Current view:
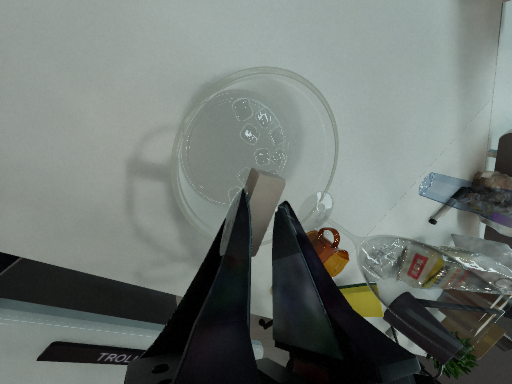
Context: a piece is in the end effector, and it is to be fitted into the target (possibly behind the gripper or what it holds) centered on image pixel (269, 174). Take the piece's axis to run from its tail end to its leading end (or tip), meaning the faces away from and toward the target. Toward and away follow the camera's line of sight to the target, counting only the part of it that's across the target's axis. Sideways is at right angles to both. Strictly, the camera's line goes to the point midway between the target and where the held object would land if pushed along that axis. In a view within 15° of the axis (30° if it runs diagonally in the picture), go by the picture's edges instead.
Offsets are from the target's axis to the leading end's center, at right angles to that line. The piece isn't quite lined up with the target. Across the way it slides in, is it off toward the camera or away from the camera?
toward
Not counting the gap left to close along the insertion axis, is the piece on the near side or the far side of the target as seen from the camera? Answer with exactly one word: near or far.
near
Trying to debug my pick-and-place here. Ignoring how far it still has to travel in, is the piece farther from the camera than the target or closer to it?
Closer
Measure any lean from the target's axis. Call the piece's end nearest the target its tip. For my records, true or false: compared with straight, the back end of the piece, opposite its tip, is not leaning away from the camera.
True
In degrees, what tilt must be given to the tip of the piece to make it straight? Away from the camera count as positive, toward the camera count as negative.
-4°
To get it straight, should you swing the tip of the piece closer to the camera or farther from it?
closer
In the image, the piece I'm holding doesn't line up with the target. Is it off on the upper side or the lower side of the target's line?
lower
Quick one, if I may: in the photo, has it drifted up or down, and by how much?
Down, 28 mm
